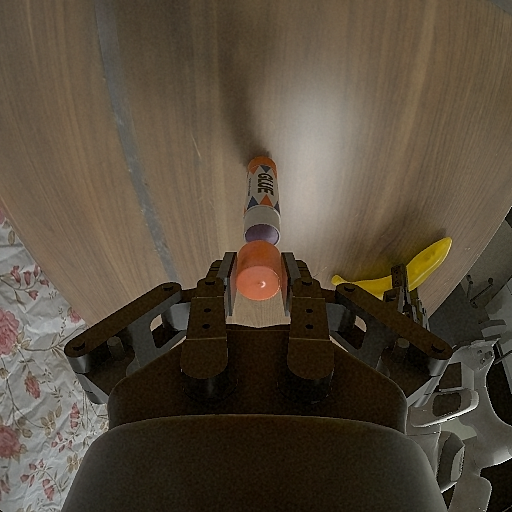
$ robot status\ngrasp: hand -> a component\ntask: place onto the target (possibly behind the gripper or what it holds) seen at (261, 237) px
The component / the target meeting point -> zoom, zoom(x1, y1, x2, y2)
zoom(190, 200, 300, 310)
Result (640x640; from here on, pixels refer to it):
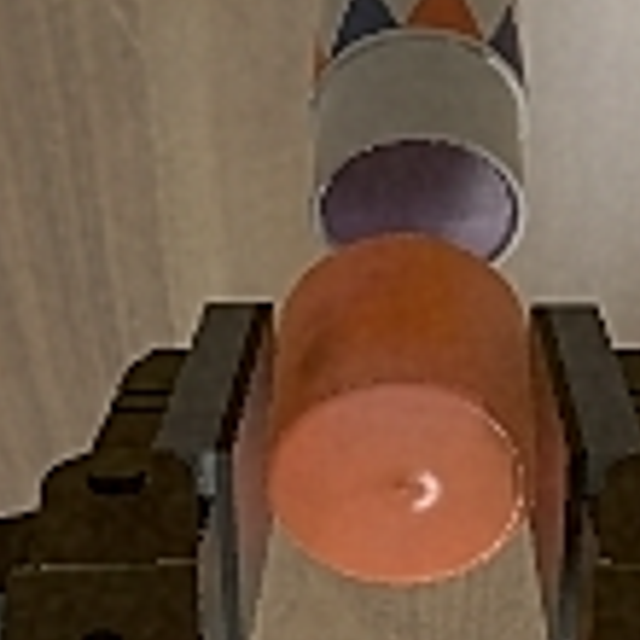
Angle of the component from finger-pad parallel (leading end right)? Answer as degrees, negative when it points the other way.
0
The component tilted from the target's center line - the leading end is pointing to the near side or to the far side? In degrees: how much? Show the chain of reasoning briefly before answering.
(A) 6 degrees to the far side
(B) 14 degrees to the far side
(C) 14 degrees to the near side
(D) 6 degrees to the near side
If it were straight, the component would be seen about 48° from end-on
It's seen about 34° from end-on
Its back end leans 48 - 34 = 14° to the near side, so its leading end points to the far side
=> B
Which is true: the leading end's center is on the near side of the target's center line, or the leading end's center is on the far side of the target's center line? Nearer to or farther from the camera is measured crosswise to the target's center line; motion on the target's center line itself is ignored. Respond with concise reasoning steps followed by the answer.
Leading end at (402, 342), target at (418, 216)
Gap along the axis ≈ 16.5 mm
Pushed straight on, it lands at (404, 236)
Its miss has a component of 19.8 px to the far side
Scale that way ≈ 6.32 px/mm
Offset = 19.8 / 6.32 = 3.1 mm
=> Far side
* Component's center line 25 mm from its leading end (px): (400, 490)
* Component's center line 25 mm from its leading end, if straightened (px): (399, 531)
